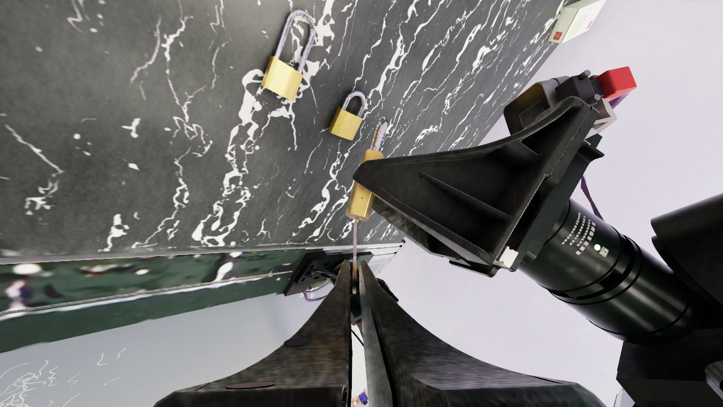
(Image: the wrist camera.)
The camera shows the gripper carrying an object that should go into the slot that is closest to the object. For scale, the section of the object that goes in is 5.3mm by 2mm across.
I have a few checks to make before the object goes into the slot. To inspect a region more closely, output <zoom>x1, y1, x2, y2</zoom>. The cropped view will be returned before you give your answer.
<zoom>290, 190, 390, 290</zoom>
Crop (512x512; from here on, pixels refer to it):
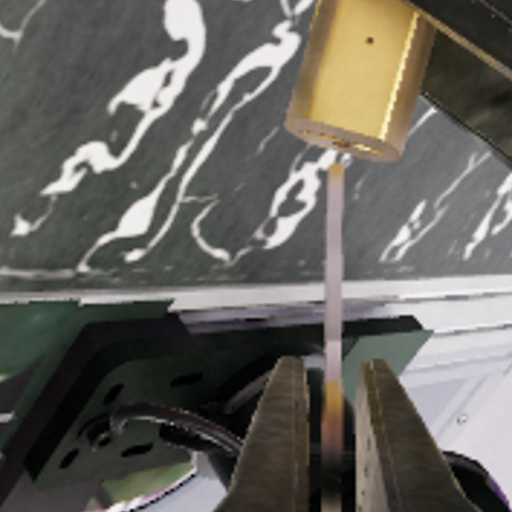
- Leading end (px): (335, 163)
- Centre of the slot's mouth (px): (341, 144)
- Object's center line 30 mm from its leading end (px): (331, 421)
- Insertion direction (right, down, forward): [0.27, -0.96, 0.12]
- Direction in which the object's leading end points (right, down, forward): [0.01, -0.99, 0.17]
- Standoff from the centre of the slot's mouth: 3 mm
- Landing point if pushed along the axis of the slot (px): (342, 140)
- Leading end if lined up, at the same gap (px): (335, 166)
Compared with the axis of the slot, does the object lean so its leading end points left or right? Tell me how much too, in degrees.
Left, 14.9 degrees
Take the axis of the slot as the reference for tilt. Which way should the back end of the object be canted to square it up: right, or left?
It should be canted left.
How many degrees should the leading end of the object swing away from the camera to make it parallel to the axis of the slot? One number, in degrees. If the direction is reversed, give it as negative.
-3.3
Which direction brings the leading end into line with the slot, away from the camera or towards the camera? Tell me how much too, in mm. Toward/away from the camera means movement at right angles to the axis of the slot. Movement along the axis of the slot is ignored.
Can't tell exactly from this view: somewhere between 2 mm away and 31 mm away. I'd look again from closer, or from another side.
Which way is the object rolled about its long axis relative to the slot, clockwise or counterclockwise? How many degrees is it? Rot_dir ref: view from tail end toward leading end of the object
Hard to tell from this view: somewhere between 11.0 degrees clockwise and 20.0 degrees counterclockwise. A closer look or another angle would help.
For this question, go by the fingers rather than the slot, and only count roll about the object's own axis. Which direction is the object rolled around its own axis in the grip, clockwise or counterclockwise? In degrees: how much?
Hard to tell from this view: somewhere between 22.0 degrees clockwise and 9.0 degrees counterclockwise. A closer look or another angle would help.
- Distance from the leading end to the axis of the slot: 9 mm
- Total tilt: 15.2 degrees
